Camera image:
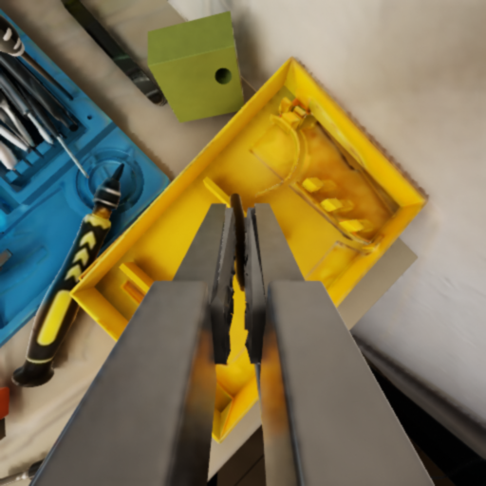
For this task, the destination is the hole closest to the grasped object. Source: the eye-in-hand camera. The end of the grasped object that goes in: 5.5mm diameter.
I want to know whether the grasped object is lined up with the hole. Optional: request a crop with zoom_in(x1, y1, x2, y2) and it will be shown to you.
zoom_in(90, 50, 360, 320)
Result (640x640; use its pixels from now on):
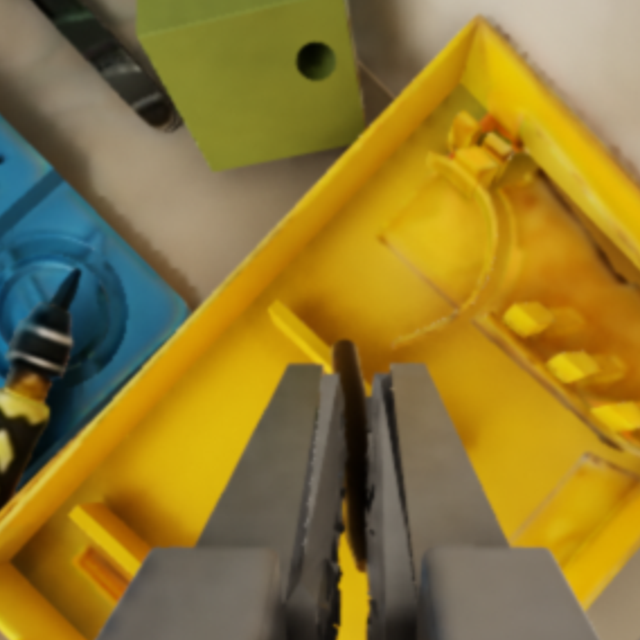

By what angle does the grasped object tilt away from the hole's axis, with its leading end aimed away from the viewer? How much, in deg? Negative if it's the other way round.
+26

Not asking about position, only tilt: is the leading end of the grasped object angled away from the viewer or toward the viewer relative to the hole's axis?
away

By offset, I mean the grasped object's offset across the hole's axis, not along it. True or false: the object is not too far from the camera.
True

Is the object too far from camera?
No

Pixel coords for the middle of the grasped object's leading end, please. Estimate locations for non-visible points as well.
(343, 348)

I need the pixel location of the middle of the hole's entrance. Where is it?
(316, 62)

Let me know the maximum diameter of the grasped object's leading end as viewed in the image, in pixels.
27 px

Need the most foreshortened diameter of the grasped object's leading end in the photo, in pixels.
21 px

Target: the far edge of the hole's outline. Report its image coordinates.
(318, 80)

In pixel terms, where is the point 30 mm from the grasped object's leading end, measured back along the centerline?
(362, 485)

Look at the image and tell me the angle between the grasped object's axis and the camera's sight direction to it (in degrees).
38°

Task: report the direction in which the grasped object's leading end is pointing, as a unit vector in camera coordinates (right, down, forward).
[-0.11, -0.76, 0.64]

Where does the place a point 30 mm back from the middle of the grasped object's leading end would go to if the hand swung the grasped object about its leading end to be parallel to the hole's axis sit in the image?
(360, 520)

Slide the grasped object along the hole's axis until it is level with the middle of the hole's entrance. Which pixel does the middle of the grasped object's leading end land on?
(313, 48)
